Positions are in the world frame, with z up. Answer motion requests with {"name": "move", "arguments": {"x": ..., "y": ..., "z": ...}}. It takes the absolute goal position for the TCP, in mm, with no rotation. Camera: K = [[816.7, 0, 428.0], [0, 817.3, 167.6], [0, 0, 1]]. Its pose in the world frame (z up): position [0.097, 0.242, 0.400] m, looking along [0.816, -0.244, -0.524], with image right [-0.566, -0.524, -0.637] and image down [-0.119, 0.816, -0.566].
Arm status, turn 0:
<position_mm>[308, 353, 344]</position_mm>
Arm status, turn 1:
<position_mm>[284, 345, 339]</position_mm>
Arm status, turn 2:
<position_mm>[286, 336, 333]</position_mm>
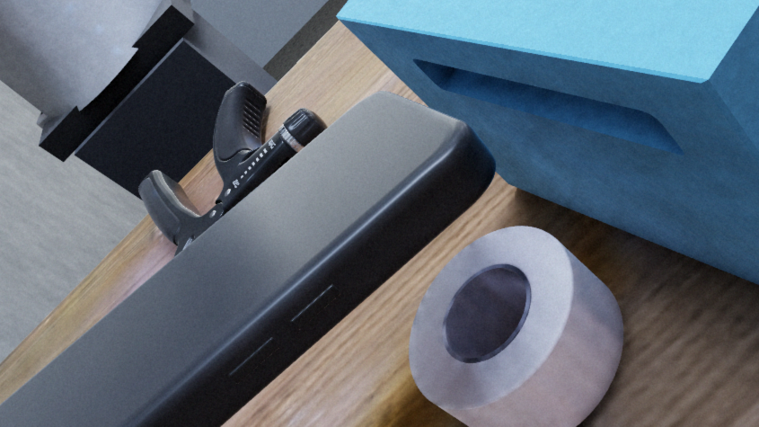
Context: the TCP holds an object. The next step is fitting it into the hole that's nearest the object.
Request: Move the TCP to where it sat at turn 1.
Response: {"name": "move", "arguments": {"x": 284, "y": 345, "z": 339}}

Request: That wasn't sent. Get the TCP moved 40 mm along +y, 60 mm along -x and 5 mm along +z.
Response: {"name": "move", "arguments": {"x": 226, "y": 376, "z": 338}}

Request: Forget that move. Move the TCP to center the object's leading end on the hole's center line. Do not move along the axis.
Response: {"name": "move", "arguments": {"x": 271, "y": 338, "z": 326}}
